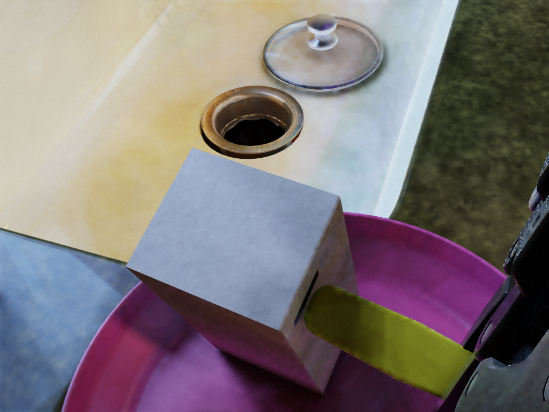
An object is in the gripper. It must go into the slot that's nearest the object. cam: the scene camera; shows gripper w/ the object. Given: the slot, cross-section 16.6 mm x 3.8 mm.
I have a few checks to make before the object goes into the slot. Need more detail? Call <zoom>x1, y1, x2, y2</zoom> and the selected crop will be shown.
<zoom>240, 172, 480, 412</zoom>
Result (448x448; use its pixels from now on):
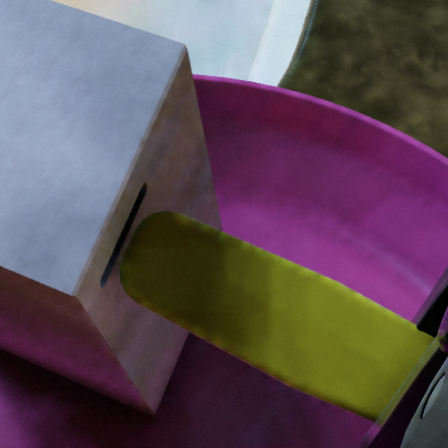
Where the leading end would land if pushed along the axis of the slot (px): [124, 241]
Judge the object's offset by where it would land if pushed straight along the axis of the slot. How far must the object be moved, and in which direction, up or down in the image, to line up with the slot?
0.9 mm up
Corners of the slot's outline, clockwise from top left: [144, 179], [147, 188], [102, 289], [98, 282]
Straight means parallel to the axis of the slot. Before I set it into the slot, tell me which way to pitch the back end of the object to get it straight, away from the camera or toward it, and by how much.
Toward the camera by 5°
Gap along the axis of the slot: 0.8 mm
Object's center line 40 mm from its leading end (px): [388, 372]
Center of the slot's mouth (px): [124, 234]
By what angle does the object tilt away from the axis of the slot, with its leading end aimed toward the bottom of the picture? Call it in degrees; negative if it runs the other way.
-5
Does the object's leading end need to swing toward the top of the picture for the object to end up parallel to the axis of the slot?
No
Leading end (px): [128, 243]
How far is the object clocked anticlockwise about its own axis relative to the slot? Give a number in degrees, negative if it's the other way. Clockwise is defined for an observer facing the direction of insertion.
8
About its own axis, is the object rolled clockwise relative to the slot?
No
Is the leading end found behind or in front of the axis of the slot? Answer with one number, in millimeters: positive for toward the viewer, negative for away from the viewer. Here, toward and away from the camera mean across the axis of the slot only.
-1.5
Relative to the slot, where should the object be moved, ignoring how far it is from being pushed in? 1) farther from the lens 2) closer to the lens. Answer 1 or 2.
2
